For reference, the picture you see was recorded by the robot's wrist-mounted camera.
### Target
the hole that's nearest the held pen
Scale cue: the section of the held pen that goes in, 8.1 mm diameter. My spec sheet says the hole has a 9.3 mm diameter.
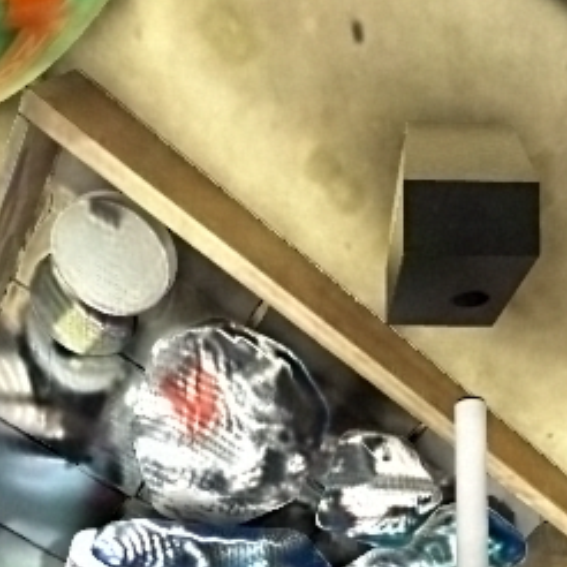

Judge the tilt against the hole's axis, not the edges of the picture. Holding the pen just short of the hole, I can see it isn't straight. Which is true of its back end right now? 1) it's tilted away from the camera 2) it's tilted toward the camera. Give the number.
2

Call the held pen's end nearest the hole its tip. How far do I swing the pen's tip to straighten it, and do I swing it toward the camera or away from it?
8°, toward the camera
